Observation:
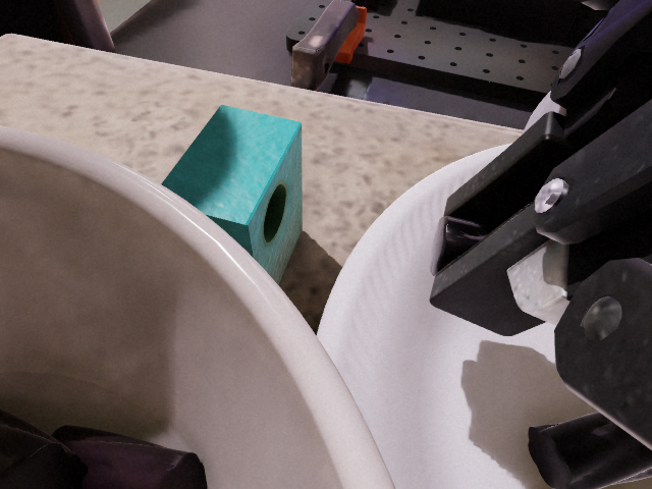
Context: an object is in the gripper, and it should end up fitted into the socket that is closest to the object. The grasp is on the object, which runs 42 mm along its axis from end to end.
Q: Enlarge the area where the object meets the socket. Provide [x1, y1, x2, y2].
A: [170, 10, 510, 350]
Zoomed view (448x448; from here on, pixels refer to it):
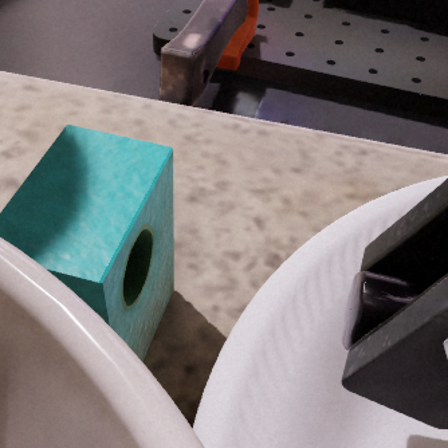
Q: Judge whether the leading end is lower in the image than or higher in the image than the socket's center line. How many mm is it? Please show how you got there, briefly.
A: Leading end at (347, 308), socket at (138, 267)
Gap along the axis ≈ 42.6 mm
Pushed straight in, it lands at (128, 253)
Its miss has a component of 11.8 px up in the image
Scale that way ≈ 4.97 px/mm
Offset = 11.8 / 4.97 = 2.4 mm
Answer: 2.4 mm higher
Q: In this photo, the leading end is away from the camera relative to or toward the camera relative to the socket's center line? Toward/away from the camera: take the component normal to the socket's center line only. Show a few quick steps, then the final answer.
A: Leading end at (347, 308), socket at (138, 267)
Gap along the axis ≈ 42.6 mm
Pushed straight in, it lands at (128, 253)
Its miss has a component of 13.2 px toward the camera
Scale that way ≈ 1.4 px/mm
Offset = 13.2 / 1.4 = 9.4 mm
Answer: Toward
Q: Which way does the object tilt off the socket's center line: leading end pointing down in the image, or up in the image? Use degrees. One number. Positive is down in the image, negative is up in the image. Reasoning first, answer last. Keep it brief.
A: Leading end at (347, 308)
10 mm back along its center line: (402, 322)
If it were straight, that would be at (402, 321)
The difference has a component of 1.2 px down in the image
At about 5.56 px/mm, that's 1.2 / 5.56 = 0.2 mm
Its tail end leans asin(0.2 / 10) = 1° that way, so its leading end points up in the image
Answer: -1
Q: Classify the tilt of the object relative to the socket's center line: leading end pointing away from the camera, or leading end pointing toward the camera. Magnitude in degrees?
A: 1 degree toward
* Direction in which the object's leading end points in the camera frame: [-0.96, -0.27, 0.12]
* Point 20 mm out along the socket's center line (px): (230, 291)
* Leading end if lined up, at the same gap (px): (339, 318)
